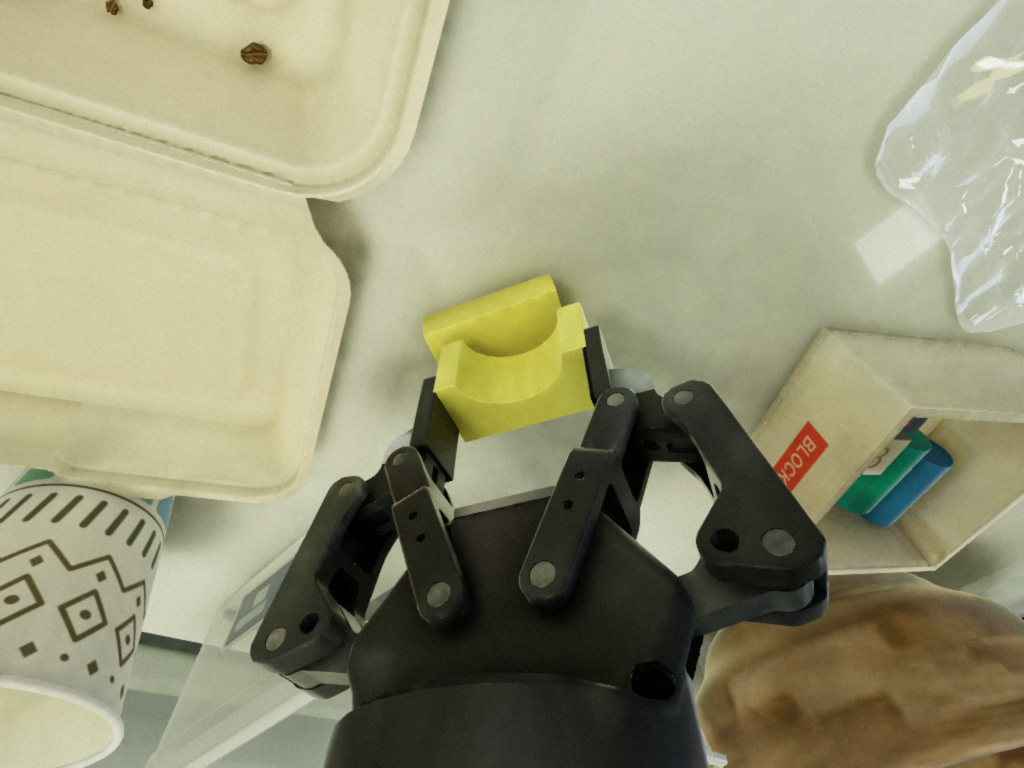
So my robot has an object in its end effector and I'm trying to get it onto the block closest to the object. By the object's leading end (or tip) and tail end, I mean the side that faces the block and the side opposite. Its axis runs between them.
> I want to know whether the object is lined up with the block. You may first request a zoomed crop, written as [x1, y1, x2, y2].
[340, 200, 670, 530]
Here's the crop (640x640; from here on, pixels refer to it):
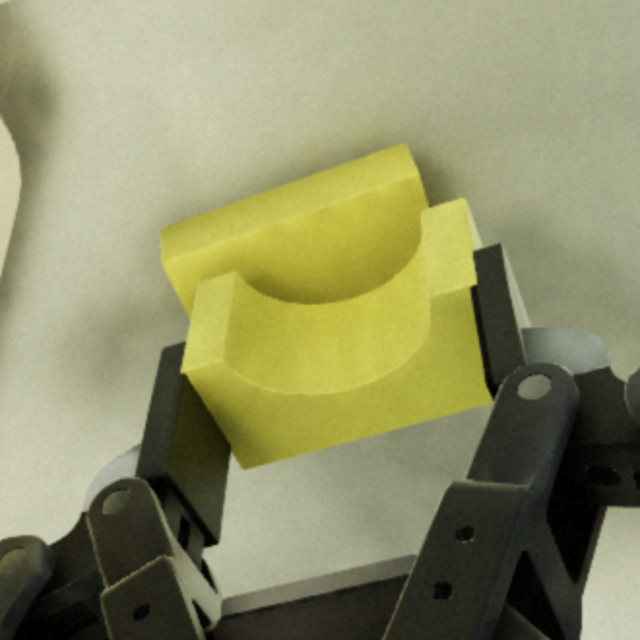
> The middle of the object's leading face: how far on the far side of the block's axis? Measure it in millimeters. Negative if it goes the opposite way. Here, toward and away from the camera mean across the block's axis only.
-0.8
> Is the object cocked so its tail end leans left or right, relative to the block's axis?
Left
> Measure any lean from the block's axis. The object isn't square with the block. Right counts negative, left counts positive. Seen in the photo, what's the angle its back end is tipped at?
10°
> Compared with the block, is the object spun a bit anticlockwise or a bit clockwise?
anticlockwise
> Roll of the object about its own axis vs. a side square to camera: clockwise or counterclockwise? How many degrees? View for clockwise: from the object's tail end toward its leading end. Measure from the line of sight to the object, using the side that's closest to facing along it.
21 deg counterclockwise
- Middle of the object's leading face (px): (351,293)
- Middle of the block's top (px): (309,270)
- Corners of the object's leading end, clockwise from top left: (196,282), (464,195), (504,305), (253,378)
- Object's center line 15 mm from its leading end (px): (351,337)
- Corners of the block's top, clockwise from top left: (158,263), (420,171), (450,276), (208,359)
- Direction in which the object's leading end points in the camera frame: [0.02, -0.64, 0.77]
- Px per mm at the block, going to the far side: 3.6
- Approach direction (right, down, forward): [-0.16, -0.63, 0.76]
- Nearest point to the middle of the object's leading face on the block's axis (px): (317,305)
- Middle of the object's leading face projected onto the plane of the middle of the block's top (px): (341,258)
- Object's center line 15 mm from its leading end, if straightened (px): (363,337)
